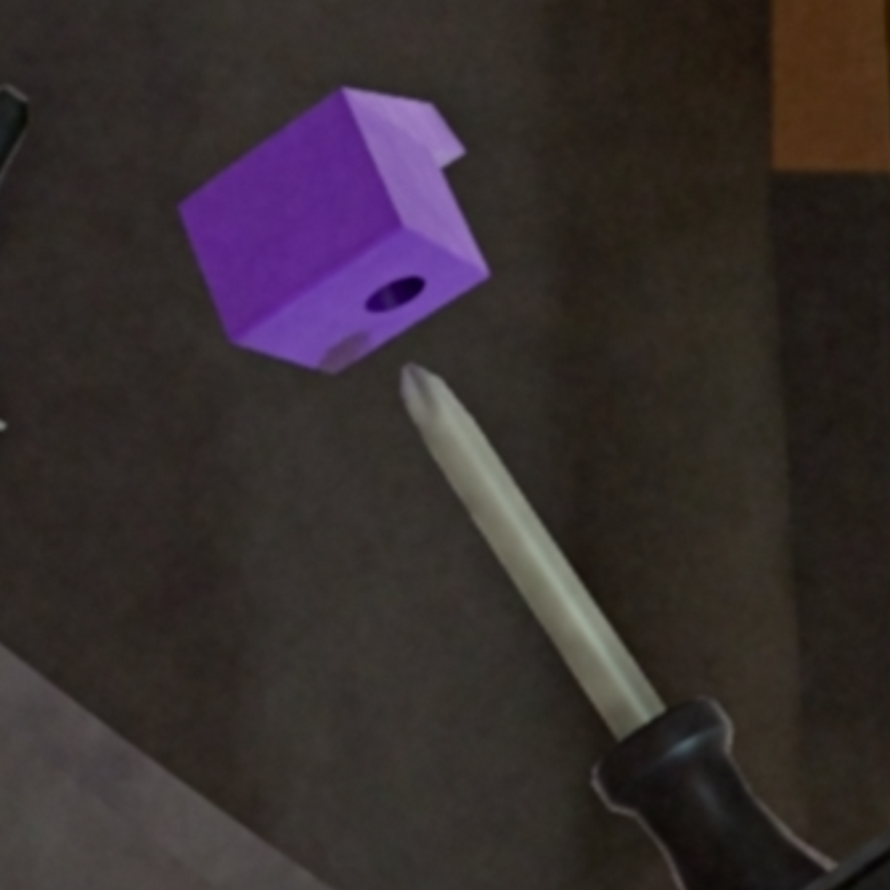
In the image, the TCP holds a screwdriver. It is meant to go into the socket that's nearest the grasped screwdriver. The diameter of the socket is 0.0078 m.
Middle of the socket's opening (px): (395, 294)
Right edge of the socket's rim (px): (425, 280)
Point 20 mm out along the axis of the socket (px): (461, 441)
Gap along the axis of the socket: 8.7 mm
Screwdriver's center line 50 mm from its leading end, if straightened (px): (591, 760)
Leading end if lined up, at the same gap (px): (423, 356)
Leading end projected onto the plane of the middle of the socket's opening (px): (380, 305)
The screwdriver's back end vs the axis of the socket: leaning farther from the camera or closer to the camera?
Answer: Closer
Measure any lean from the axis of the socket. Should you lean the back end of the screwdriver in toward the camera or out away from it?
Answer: away
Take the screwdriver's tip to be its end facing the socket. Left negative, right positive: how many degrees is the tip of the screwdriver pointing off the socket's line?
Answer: -7°
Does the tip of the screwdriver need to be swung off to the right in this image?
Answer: Yes.
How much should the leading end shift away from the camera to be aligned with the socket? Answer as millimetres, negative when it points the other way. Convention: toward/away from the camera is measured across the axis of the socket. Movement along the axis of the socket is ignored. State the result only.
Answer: -1.0
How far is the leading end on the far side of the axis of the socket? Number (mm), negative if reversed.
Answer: 1.0
